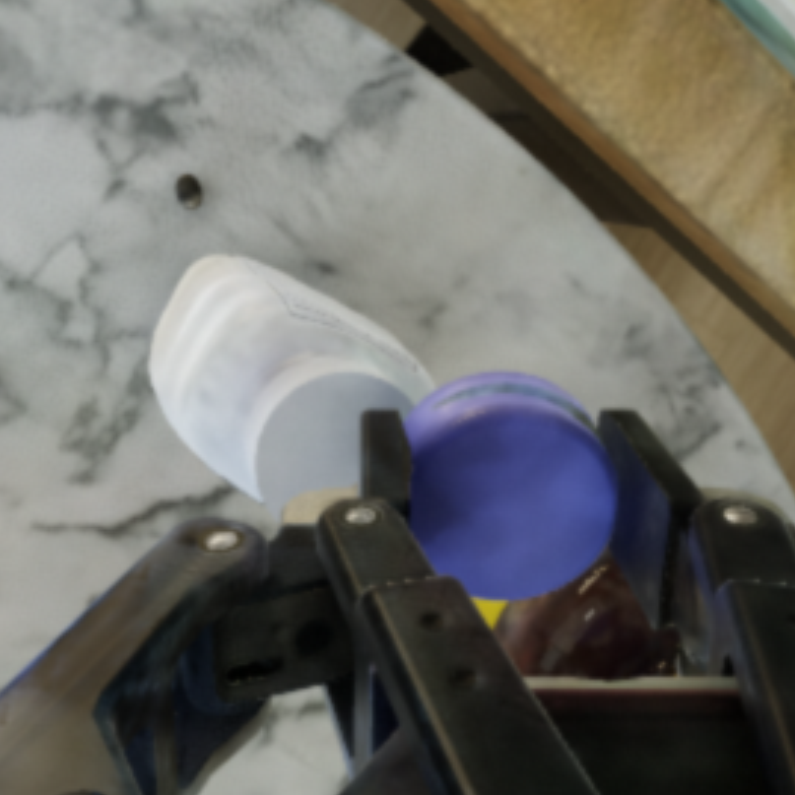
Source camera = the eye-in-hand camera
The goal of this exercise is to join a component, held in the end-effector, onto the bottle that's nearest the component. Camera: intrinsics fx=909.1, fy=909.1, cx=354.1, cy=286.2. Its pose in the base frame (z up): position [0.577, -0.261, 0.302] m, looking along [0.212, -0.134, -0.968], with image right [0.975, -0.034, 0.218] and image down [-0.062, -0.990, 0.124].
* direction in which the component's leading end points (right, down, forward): [-0.01, -0.38, 0.93]
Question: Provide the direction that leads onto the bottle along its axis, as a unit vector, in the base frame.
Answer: [0.00, 0.00, -1.00]
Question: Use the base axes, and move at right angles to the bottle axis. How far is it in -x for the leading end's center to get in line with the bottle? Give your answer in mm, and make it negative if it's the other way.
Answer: 26
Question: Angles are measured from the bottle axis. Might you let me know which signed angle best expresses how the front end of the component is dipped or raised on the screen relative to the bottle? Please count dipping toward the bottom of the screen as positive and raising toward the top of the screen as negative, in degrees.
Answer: -15°
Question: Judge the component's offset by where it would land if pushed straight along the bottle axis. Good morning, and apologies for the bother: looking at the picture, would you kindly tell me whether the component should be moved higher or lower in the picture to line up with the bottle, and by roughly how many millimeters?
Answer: Lower, by 2 mm
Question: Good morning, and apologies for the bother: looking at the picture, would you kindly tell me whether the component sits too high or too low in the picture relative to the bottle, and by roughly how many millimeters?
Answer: Too high, by 2 mm
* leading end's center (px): (495, 465)
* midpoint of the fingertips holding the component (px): (493, 454)
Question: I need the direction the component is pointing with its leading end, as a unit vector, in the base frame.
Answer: [0.21, 0.25, -0.95]
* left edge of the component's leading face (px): (387, 460)
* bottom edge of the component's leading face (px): (488, 553)
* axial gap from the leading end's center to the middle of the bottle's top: 14 mm
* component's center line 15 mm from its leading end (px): (509, 514)
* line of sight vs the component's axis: 35 deg
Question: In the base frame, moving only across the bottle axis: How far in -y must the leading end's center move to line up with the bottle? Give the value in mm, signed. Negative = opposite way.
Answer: 1
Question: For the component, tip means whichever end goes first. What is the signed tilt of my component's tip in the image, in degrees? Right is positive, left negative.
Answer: 11°
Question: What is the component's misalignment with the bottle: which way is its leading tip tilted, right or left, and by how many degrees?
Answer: Right, 11 degrees
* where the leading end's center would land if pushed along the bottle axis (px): (469, 443)
